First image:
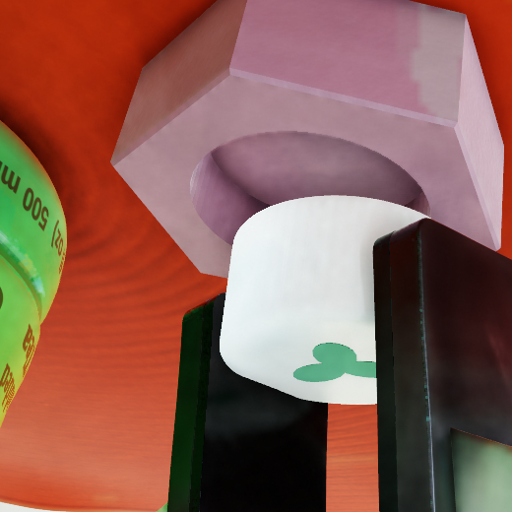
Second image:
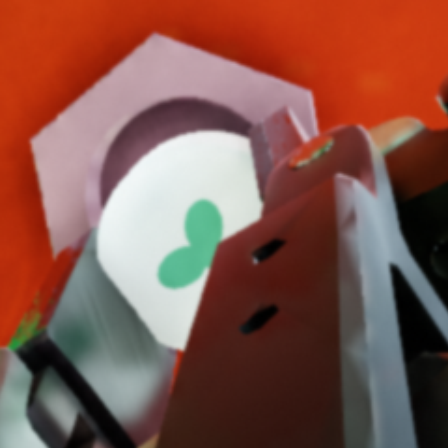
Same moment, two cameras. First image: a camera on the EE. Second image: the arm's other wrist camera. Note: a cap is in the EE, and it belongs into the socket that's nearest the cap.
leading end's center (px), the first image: (348, 252)
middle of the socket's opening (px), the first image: (310, 209)
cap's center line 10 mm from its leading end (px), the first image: (343, 320)
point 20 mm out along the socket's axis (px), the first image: (286, 344)
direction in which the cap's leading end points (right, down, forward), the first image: [0.05, -0.86, 0.50]
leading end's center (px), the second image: (212, 226)
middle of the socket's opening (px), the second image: (184, 197)
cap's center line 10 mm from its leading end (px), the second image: (207, 241)
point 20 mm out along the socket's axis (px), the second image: (162, 212)
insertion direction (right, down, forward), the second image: [0.03, -0.10, 0.99]
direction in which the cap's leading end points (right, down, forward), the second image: [-0.01, -0.18, 0.98]
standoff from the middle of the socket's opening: 3.8 mm
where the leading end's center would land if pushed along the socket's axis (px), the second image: (215, 223)
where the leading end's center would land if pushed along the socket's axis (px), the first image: (352, 228)
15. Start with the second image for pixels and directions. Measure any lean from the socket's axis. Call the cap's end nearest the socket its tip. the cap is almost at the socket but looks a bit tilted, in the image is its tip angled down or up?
its tip is angled up.
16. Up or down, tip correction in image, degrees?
Down 4.7°
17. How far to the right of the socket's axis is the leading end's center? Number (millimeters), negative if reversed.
+5.0
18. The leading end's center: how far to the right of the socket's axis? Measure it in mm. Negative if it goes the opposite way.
+5.0
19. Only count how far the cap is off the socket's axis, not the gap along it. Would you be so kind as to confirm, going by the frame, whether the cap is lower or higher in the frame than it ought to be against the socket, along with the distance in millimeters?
Lower, 4.2 mm
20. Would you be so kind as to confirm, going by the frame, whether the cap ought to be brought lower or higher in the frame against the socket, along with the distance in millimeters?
Higher, 4.2 mm
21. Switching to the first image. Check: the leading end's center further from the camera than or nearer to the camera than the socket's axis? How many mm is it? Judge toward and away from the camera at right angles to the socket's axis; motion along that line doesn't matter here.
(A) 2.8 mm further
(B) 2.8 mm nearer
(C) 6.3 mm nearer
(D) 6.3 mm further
A
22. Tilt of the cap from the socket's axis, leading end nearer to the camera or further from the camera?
nearer
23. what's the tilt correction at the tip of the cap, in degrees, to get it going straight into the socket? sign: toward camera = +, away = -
-3.9°
